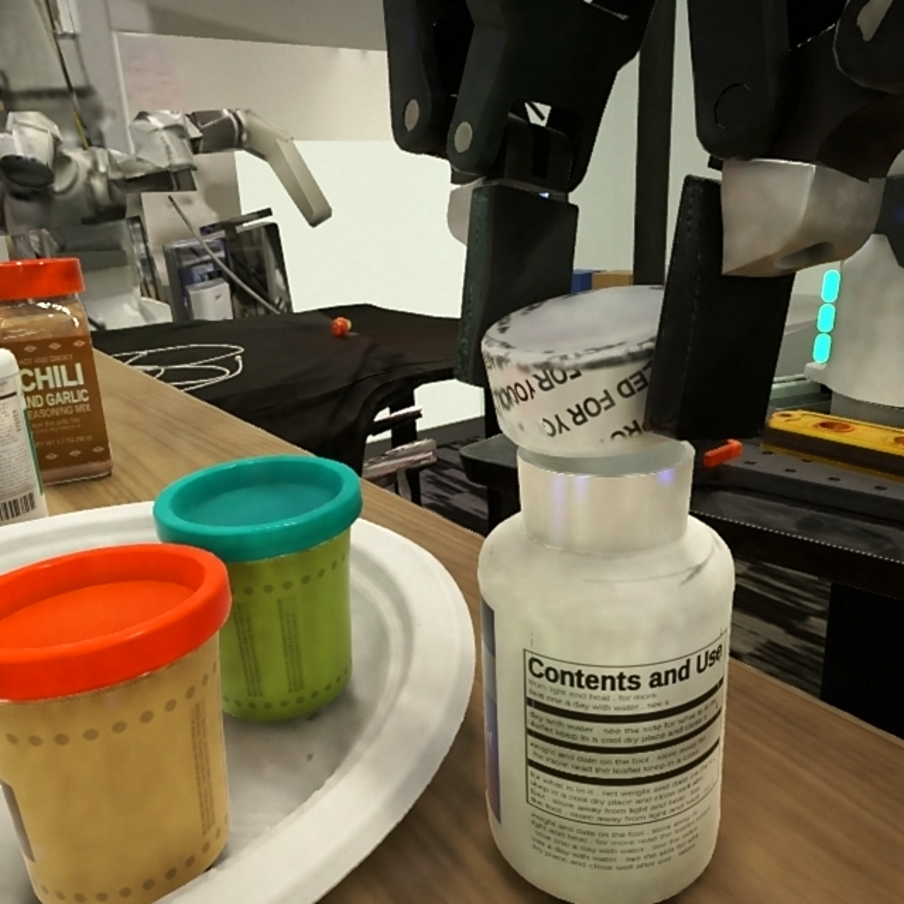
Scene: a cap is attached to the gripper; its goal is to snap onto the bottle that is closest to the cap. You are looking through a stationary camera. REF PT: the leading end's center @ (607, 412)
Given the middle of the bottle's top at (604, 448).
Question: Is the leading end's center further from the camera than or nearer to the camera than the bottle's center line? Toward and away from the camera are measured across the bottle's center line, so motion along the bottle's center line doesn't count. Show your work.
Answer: Leading end at (607, 412), bottle at (604, 448)
Gap along the axis ≈ 6.1 mm
Pushed straight on, it lands at (606, 445)
Its miss has a component of 3.6 px further from the camera
Scale that way ≈ 1.64 px/mm
Offset = 3.6 / 1.64 = 2.2 mm
So: further
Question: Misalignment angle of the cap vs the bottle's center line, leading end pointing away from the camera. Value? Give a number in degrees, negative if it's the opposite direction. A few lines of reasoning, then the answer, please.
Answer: Leading end at (607, 412)
10 mm back along its center line: (600, 359)
If it were straight, that would be at (607, 356)
The difference has a component of 1.8 px nearer to the camera
At about 1.1 px/mm, that's 1.8 / 1.1 = 1.6 mm
Its rear end leans asin(1.6 / 10) = 9° that way, so its leading end points further from the camera
So: 9
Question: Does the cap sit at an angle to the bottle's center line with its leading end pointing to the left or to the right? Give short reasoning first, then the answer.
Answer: Leading end at (607, 412)
10 mm back along its center line: (600, 359)
If it were straight, that would be at (607, 356)
The difference has a component of 7.5 px to the left
At about 5.88 px/mm, that's 7.5 / 5.88 = 1.3 mm
Its rear end leans asin(1.3 / 10) = 7° that way, so its leading end points to the right
So: right
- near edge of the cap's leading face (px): (609, 461)
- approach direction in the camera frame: [0.05, 0.95, 0.30]
